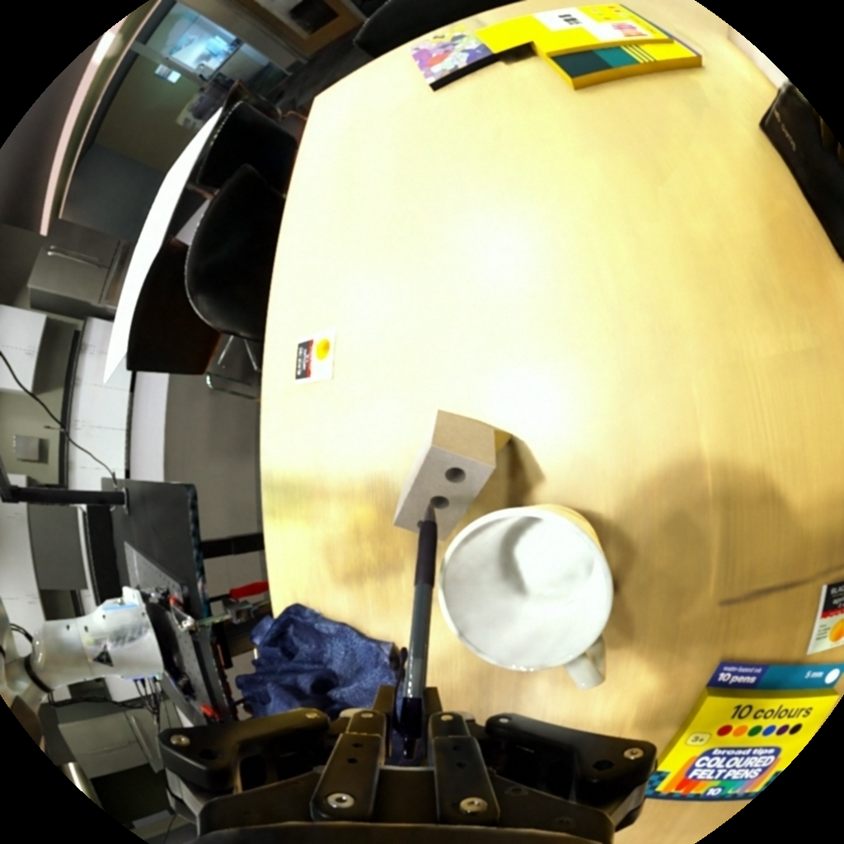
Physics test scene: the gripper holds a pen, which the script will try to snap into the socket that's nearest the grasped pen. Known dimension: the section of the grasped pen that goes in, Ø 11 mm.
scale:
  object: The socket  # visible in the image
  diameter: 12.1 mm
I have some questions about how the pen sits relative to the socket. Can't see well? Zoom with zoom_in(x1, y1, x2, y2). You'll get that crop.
zoom_in(390, 470, 490, 570)
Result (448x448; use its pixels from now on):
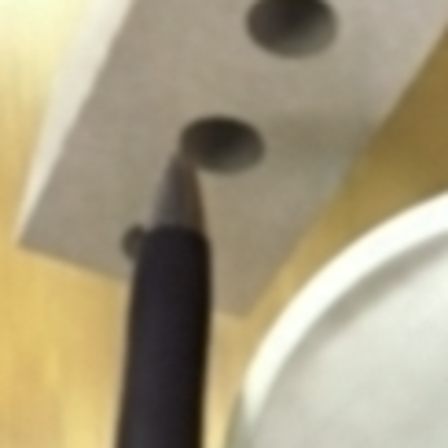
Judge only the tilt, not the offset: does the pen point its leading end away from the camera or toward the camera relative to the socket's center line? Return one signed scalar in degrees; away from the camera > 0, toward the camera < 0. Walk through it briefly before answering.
Leading end at (181, 158)
30 mm back along its center line: (165, 352)
If it were straight, that would be at (152, 336)
The difference has a component of 15.3 px away from the camera
At about 4.56 px/mm, that's 15.3 / 4.56 = 3.4 mm
Its back end leans asin(3.4 / 30) = 7° that way, so its leading end points toward the camera
Answer: -7
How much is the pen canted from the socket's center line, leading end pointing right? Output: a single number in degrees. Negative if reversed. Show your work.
Leading end at (181, 158)
30 mm back along its center line: (165, 352)
If it were straight, that would be at (152, 336)
The difference has a component of 15.3 px right
At about 8.14 px/mm, that's 15.3 / 8.14 = 1.9 mm
Its back end leans asin(1.9 / 30) = 4° that way, so its leading end points left
Answer: -4
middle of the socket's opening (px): (221, 145)
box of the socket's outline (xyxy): [178, 115, 265, 175]
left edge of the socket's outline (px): (178, 139)
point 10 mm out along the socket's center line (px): (214, 200)
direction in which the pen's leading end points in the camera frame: [0.08, -0.65, 0.75]
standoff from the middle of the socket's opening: 3.3 mm
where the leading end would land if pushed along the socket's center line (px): (184, 141)
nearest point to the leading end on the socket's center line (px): (219, 163)
